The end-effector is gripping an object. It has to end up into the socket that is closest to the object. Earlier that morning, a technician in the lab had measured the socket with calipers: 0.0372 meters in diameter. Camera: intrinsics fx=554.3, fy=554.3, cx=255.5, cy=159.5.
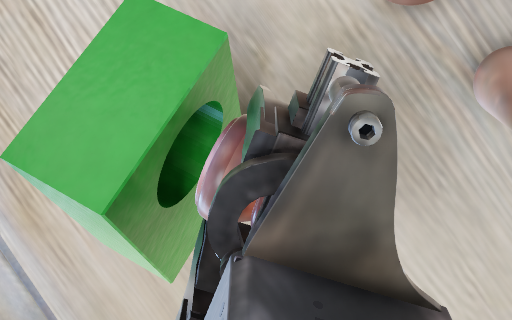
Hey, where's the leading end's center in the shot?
[218, 161]
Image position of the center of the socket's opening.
[192, 155]
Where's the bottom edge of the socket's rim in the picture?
[164, 207]
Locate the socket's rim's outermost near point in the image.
[171, 145]
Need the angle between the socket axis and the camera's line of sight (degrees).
70°
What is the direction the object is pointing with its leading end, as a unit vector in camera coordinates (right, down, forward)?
[-0.89, -0.42, 0.16]
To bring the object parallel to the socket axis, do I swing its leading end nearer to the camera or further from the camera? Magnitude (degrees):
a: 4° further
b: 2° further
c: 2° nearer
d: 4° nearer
a
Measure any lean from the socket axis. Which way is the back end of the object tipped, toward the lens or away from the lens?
Away from the lens
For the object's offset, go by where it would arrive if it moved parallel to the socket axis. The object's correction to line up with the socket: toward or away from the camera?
Away
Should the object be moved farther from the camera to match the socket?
Yes
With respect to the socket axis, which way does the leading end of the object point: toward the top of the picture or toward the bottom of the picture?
Down
